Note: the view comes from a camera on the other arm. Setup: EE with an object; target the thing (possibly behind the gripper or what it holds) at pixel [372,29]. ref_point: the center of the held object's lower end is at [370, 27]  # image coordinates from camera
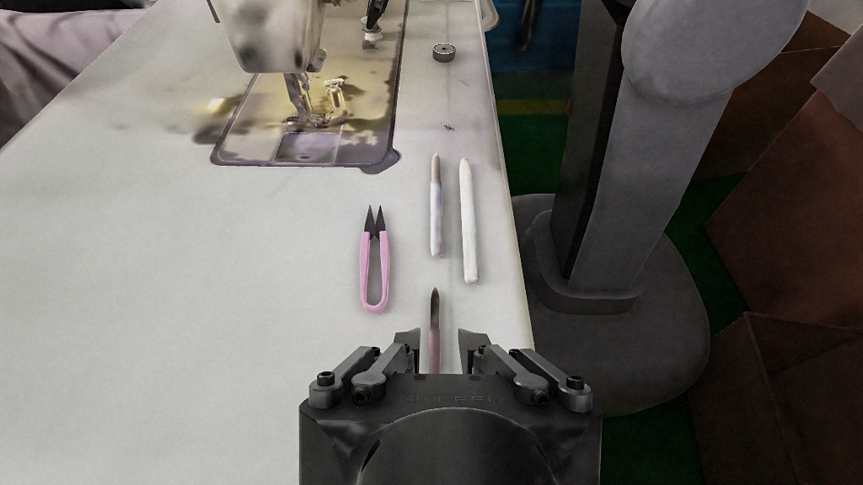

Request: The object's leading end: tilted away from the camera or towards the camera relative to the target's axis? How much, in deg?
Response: away, 1 deg
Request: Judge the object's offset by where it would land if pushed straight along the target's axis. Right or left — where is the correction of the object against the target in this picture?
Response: Right
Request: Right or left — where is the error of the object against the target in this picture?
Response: Left
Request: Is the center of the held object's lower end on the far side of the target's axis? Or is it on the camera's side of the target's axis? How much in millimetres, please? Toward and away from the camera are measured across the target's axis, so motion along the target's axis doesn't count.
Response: Hard to tell from this view: probably between 2.0 mm to the camera's side and 12.0 mm to the far side. A closer look or another angle would help.
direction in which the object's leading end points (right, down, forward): [0.01, 0.58, 0.82]
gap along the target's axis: 2.0 mm
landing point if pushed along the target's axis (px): [370, 29]
